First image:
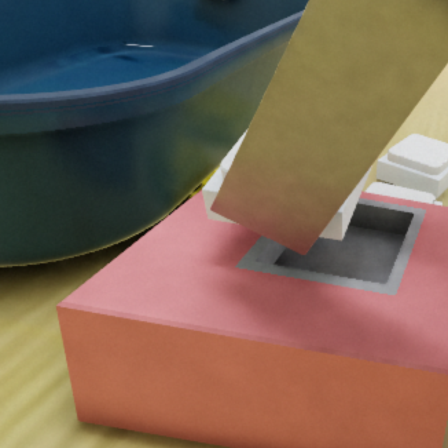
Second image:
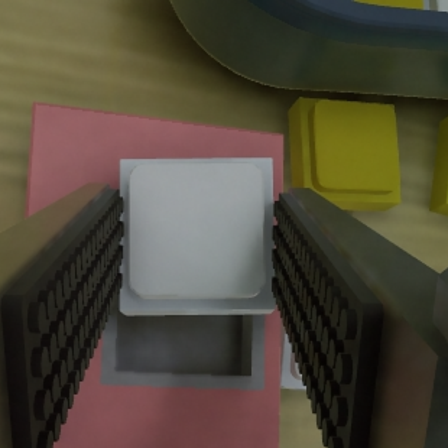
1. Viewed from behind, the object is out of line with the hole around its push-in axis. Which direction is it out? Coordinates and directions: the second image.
Counterclockwise
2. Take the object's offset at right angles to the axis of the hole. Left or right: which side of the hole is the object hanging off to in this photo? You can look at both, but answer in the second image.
left
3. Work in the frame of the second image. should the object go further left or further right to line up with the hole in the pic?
further right
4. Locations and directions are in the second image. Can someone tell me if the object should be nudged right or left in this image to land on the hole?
It should be nudged right.
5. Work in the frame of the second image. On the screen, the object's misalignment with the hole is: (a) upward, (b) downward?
(a) upward
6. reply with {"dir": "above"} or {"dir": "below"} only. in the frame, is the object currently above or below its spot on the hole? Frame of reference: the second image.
{"dir": "above"}
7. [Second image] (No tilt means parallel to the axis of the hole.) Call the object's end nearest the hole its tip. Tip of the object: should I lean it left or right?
Left.
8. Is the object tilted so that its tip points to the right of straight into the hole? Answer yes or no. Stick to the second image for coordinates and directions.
yes
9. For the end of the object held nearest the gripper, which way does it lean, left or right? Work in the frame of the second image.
left
